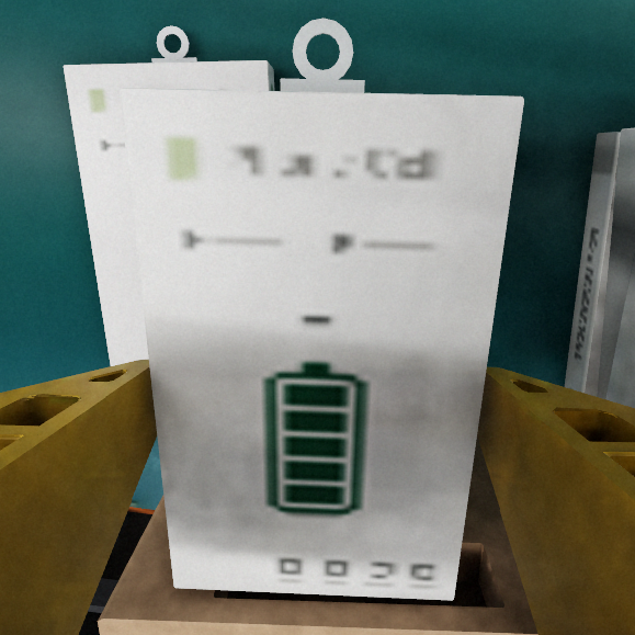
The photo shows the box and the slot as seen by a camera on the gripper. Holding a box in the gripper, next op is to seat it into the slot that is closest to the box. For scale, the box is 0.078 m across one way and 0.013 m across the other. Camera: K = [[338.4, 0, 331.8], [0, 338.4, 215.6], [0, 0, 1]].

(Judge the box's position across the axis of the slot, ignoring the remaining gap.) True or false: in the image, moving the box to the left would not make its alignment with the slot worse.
False
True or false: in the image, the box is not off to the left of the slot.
False
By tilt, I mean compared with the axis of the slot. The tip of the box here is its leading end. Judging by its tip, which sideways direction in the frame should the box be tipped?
Right
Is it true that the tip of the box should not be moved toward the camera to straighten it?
No
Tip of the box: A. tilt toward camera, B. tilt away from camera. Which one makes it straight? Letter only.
A
